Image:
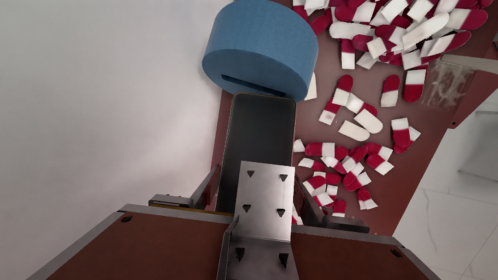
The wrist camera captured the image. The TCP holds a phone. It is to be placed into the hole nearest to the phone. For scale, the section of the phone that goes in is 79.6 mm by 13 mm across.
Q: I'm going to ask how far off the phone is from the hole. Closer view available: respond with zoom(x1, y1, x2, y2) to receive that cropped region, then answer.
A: zoom(190, 50, 340, 200)
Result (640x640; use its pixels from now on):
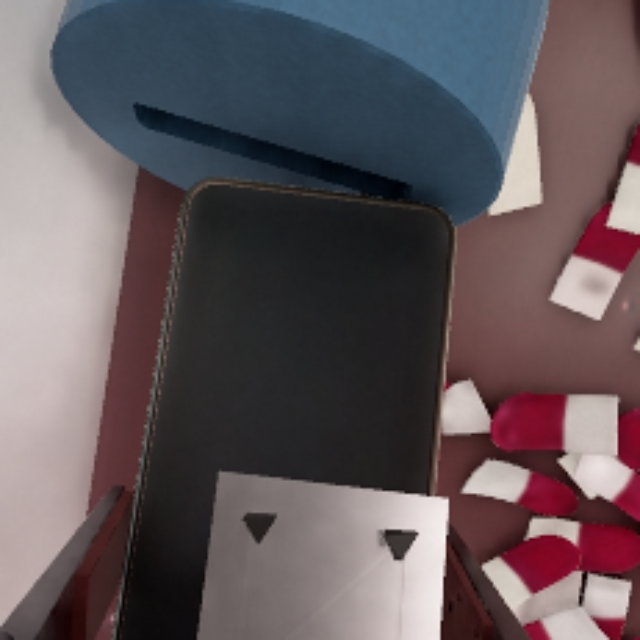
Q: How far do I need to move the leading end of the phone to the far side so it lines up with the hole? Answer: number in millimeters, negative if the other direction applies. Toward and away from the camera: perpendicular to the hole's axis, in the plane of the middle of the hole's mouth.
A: -4
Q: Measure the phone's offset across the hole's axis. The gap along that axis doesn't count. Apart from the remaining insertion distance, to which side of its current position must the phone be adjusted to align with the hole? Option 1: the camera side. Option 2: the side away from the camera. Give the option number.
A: 1
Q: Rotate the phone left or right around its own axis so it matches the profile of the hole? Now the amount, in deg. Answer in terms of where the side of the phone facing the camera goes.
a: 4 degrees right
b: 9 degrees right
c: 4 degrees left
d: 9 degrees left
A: a
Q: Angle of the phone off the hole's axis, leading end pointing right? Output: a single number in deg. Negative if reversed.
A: -8
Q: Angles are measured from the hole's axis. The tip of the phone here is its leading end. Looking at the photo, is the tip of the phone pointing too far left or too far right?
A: It's pointing too far left.
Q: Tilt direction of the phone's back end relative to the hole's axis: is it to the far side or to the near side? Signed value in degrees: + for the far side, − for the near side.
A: -7
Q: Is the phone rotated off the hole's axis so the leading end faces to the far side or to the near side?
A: Far side
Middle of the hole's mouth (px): [272, 154]
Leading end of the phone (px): [320, 196]
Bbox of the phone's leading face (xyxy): [203, 171, 444, 220]
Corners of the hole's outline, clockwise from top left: [131, 101], [415, 185], [399, 203], [139, 125]
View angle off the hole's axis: 68 degrees
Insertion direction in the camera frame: [0.27, -0.96, 0.04]
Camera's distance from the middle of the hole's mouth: 19.2 cm
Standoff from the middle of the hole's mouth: 7 mm
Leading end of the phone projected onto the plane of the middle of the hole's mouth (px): [326, 175]
